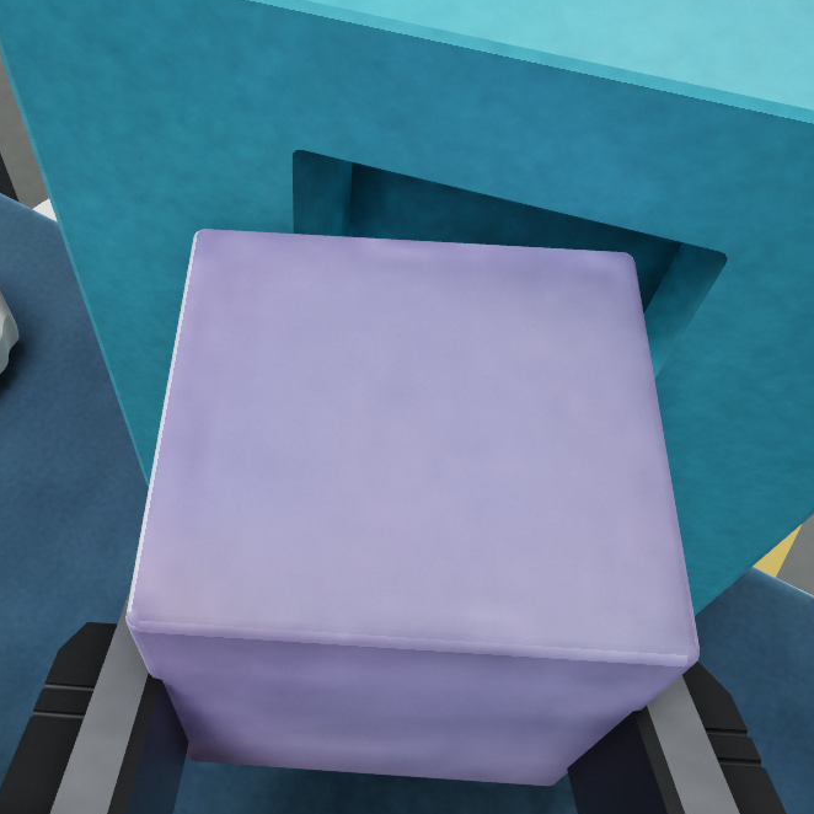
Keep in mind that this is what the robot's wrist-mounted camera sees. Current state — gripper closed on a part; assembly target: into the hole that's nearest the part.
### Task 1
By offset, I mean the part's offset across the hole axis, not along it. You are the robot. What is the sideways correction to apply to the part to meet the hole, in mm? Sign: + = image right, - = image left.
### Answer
+8.3 mm

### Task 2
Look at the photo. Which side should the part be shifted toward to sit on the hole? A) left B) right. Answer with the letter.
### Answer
B

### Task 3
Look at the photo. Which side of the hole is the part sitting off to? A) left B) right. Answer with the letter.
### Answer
A

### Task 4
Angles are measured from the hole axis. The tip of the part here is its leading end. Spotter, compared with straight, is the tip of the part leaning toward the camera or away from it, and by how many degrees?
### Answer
Away from the camera, 4.3°

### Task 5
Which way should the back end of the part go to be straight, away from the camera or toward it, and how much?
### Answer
Away from the camera, 4.3 degrees.

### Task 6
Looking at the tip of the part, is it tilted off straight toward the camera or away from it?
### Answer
Away

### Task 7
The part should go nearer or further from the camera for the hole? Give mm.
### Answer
Nearer, 1.1 mm.

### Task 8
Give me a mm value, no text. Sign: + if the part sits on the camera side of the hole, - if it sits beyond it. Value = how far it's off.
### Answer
-1.1

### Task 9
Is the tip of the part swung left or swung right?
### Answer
It's swung left.
